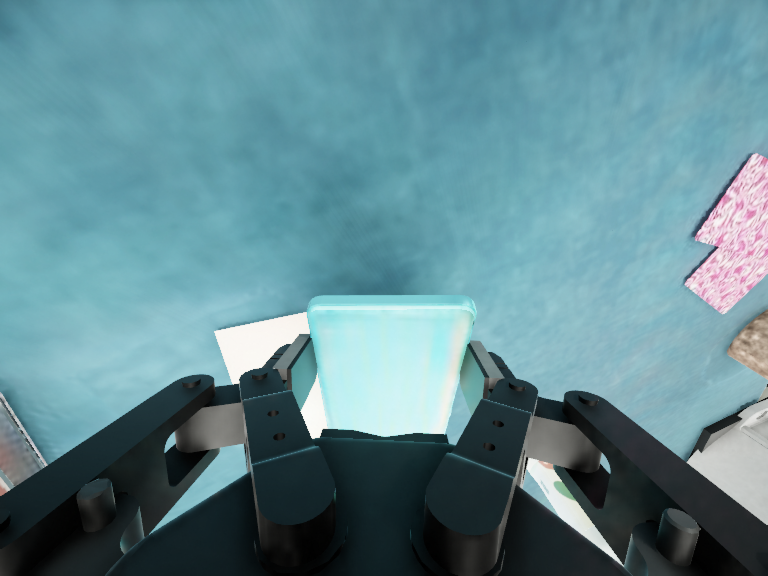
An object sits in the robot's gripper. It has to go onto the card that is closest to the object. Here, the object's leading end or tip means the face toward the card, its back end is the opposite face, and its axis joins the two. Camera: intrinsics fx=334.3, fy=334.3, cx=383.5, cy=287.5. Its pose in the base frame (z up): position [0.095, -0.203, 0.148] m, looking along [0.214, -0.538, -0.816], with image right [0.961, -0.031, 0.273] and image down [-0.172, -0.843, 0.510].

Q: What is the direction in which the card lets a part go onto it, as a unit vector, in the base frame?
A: [0.00, 0.00, -1.00]
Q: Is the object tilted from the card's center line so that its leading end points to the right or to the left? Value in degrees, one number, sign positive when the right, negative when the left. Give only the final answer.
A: 19
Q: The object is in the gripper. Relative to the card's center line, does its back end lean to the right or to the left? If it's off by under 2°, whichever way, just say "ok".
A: left
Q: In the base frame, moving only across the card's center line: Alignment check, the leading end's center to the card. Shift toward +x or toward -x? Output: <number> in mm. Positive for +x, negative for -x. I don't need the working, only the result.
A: -34.7
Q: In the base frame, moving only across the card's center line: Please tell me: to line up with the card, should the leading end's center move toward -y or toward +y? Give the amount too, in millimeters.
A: 24.7 mm -y
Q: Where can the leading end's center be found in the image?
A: (384, 396)
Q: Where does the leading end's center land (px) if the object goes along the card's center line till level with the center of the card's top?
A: (372, 362)
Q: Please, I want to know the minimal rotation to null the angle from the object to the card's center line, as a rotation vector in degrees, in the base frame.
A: [-11, 18, 0]
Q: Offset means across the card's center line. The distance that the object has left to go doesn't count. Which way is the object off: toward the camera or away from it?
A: Toward the camera, 22.1 mm.
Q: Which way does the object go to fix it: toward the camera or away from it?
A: Away from the camera, 22.1 mm.
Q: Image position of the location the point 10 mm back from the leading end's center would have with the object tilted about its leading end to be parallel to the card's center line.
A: (389, 411)
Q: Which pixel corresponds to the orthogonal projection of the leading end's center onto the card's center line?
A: (326, 440)
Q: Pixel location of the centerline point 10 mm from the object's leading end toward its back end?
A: (383, 414)
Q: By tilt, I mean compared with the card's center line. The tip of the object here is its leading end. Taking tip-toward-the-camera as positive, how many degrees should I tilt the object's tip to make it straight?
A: -10 degrees
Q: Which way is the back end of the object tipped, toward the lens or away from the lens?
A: Away from the lens
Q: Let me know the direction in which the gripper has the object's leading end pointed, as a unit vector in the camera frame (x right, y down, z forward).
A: [0.04, -0.68, 0.73]
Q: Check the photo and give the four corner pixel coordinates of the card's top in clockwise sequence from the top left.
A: (202, 329), (390, 295), (394, 448), (267, 485)
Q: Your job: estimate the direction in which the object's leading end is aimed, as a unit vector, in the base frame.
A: [0.31, 0.18, -0.93]
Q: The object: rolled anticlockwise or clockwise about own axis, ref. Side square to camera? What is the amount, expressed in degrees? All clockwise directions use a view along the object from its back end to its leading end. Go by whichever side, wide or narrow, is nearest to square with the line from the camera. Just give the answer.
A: 1° anticlockwise
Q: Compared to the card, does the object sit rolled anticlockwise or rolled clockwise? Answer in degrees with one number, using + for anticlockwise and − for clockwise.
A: -1
